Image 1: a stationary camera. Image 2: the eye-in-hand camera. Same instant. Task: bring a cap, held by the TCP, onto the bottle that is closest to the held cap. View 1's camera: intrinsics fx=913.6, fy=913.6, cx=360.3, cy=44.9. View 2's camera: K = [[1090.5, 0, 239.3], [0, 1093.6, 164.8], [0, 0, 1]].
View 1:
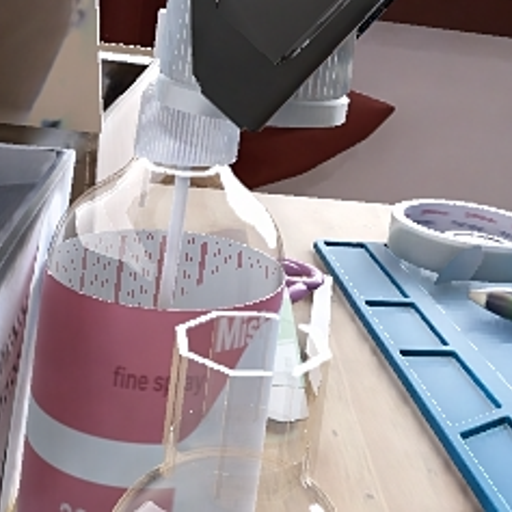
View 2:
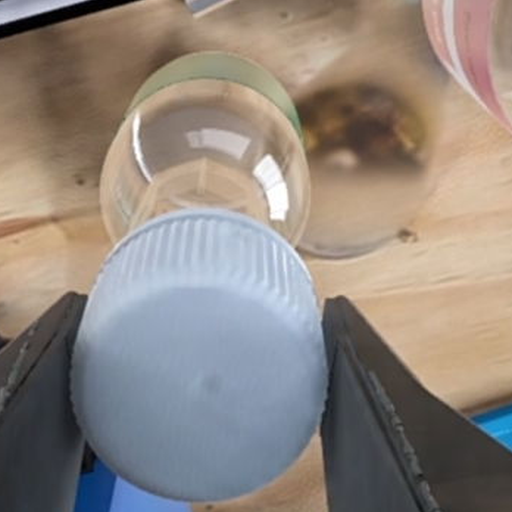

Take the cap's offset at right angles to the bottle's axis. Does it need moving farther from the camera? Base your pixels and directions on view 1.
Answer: No.

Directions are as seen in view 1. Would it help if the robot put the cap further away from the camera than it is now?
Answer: No

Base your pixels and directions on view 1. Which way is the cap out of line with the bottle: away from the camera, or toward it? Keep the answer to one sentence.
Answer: It is out of line away from the camera.

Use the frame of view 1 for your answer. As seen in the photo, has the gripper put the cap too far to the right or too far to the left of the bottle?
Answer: It has put it too far to the left.

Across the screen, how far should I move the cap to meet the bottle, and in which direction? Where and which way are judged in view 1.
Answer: 5 mm to the right

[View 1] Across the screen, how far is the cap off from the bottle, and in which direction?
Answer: 5 mm to the left
